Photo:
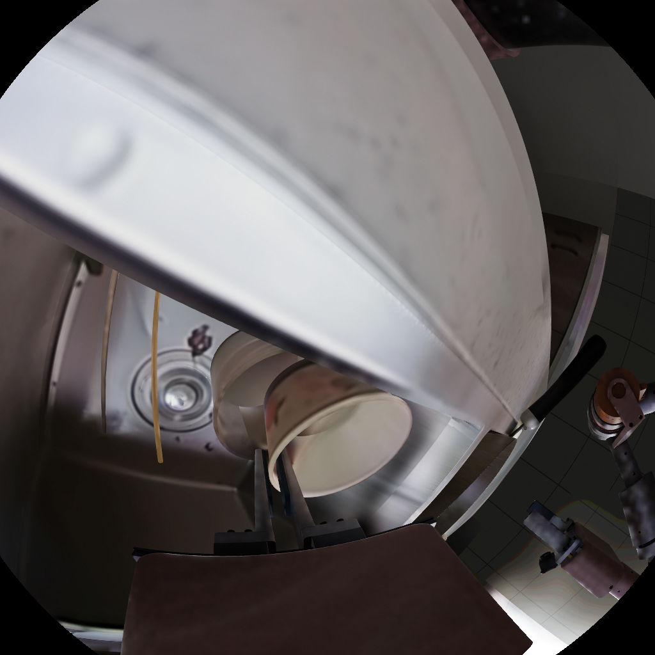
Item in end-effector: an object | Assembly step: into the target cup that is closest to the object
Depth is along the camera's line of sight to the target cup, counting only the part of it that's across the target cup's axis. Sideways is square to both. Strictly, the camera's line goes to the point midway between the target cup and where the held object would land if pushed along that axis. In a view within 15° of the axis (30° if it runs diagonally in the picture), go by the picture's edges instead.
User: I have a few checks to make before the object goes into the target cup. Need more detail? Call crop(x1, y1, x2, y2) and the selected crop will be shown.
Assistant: crop(180, 240, 490, 550)
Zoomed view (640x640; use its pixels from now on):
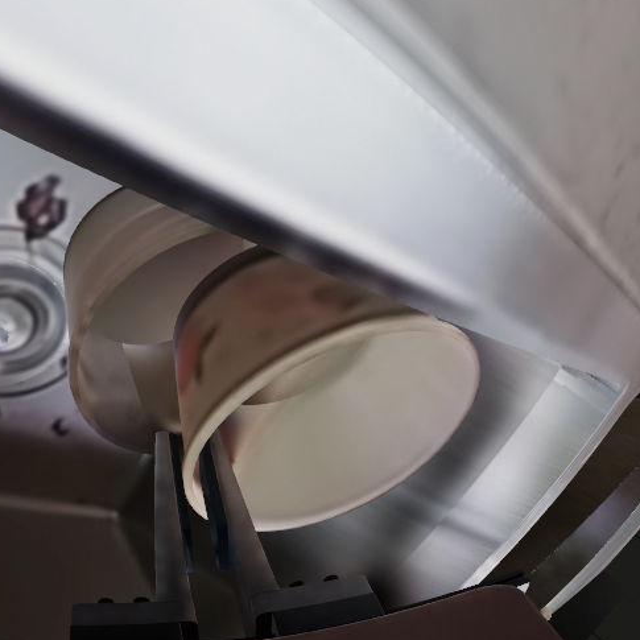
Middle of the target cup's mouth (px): [214, 354]
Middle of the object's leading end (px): [278, 326]
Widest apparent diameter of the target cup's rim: 275 px
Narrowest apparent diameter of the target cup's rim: 195 px
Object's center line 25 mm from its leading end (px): [300, 367]
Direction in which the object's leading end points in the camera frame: [-0.38, -0.46, 0.80]
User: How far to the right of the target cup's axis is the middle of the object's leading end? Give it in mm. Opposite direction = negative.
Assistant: +29.4
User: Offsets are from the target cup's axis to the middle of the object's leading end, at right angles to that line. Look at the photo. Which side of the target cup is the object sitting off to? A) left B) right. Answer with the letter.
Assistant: B
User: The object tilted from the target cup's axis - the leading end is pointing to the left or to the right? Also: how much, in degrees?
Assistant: 9.6 deg right
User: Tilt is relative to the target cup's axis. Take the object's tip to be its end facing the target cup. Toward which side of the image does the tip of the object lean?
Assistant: Right
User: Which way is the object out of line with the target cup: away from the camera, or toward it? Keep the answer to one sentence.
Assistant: It is out of line toward the camera.
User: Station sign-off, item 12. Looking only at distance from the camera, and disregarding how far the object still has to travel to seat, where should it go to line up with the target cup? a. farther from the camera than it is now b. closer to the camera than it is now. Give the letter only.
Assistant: a
